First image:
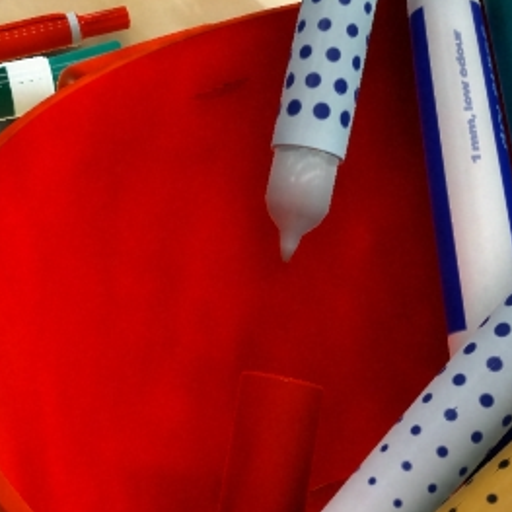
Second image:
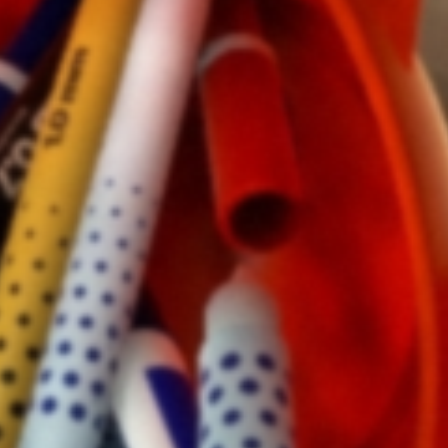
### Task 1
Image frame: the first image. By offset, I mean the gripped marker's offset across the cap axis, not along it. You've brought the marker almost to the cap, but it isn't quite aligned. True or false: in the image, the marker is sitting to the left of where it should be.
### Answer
True

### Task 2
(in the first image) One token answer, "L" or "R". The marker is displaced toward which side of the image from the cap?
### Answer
L

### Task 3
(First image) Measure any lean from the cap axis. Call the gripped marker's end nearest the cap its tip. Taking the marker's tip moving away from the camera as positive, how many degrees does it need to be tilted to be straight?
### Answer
-3.9°

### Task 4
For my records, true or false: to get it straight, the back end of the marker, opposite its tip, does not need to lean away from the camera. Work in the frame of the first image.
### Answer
False

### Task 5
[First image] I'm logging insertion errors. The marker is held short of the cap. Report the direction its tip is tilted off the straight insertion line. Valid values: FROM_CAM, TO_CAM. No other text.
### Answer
FROM_CAM

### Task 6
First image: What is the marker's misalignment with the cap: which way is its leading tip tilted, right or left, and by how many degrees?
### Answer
Left, 2.2 degrees

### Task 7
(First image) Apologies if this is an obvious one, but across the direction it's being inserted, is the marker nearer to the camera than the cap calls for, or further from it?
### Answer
nearer

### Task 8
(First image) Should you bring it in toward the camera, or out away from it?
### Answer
Out away from it

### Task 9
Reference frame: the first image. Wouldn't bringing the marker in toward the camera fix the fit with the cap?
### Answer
No
